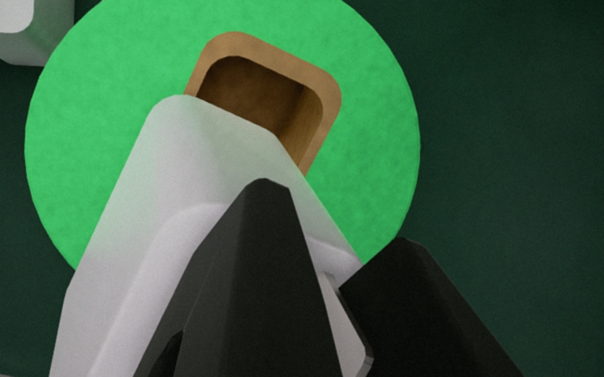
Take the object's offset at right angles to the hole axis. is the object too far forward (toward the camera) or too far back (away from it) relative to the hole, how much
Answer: too far forward, 1.8 mm
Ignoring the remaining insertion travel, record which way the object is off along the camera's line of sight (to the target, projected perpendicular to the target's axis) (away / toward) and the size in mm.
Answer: Toward, 1.8 mm
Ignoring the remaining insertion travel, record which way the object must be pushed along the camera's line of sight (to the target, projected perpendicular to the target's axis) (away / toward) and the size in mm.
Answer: Away, 1.8 mm
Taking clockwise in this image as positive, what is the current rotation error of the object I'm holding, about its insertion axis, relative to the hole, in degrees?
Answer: +2°
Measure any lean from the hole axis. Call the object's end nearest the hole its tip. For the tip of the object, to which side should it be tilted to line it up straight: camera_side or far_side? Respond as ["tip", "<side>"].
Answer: ["tip", "camera_side"]
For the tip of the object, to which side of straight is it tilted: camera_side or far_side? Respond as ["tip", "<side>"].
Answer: ["tip", "far_side"]
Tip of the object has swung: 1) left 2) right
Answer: 1
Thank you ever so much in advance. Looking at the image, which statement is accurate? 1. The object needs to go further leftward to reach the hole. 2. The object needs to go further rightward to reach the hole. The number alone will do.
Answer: 2
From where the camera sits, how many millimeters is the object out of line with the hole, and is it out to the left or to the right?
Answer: 11.8 mm, to the left
